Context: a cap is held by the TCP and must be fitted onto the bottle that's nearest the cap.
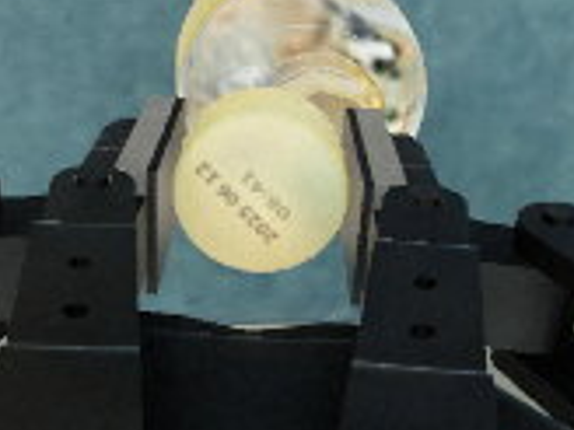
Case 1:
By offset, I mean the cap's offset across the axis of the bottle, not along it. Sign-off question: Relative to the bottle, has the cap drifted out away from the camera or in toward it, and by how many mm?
In toward the camera, 3.8 mm
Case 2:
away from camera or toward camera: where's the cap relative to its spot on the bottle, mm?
toward camera, 3.8 mm
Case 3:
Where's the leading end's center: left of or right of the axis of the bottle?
left
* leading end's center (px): (262,165)
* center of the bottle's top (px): (323,142)
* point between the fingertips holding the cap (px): (262,163)
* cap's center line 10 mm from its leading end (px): (260,183)
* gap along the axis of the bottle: 1.59 cm
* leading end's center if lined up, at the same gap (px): (333,167)
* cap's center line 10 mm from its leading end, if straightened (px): (264,183)
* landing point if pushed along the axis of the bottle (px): (259,140)
